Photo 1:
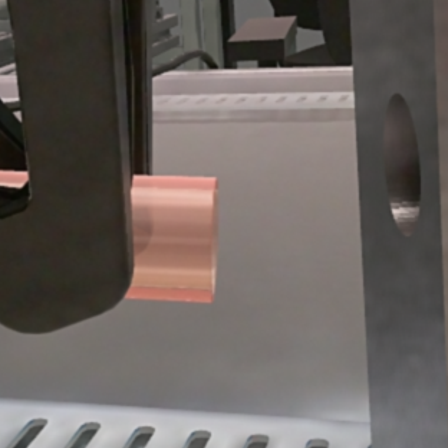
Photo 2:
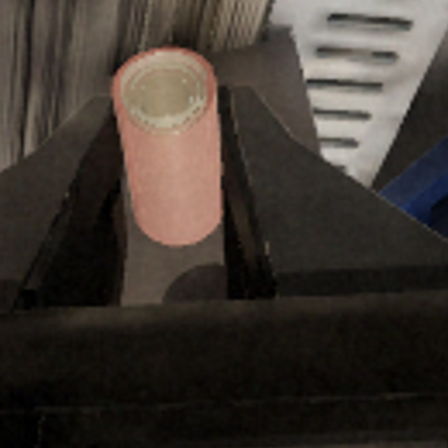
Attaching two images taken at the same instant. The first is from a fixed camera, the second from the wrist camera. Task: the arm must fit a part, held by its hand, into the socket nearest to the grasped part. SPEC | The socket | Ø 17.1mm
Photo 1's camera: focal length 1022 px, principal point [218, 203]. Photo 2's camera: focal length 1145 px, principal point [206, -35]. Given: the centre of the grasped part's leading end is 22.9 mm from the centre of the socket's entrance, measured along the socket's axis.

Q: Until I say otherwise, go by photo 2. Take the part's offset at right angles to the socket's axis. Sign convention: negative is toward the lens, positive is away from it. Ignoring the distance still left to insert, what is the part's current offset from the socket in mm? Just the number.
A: 7.0
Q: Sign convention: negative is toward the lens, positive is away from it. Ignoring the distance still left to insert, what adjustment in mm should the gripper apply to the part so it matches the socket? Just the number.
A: -7.0
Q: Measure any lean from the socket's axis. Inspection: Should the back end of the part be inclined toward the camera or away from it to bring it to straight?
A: The back end should be inclined 7.0° away from the camera.
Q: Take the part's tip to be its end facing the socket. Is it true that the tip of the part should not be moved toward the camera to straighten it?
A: No
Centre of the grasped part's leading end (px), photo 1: [215, 240]
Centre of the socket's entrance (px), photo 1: [400, 164]
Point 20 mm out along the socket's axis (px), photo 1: [234, 178]
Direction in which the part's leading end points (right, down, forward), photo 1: [1.00, 0.03, -0.05]
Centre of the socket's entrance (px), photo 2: [208, 307]
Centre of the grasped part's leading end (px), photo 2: [178, 203]
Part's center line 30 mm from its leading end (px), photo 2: [166, 107]
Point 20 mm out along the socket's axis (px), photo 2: [186, 250]
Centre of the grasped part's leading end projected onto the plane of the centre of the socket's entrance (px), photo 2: [204, 271]
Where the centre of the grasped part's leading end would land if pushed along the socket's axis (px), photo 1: [403, 223]
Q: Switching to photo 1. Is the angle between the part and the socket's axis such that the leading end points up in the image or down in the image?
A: Down
